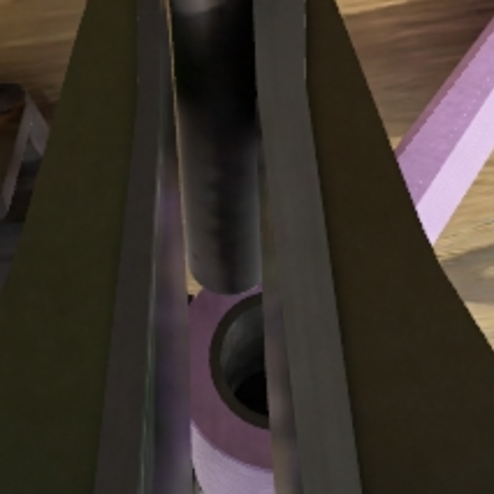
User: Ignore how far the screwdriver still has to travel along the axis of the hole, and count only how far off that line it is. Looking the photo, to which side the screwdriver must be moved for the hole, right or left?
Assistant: Right
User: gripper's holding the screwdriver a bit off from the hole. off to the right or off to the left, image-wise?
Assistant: to the left
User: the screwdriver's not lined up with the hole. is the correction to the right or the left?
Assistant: to the right
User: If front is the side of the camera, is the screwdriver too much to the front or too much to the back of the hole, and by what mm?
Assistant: Too much to the back, 5.0 mm.
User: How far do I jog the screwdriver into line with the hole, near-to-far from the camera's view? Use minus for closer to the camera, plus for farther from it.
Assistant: -5.0 mm
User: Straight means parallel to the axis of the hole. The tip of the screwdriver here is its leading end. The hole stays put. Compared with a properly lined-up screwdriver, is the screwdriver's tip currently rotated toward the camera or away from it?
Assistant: The tip is rotated 12.3° toward the camera.
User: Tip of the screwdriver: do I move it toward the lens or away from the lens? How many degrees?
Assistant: Away from the lens, 12.3°
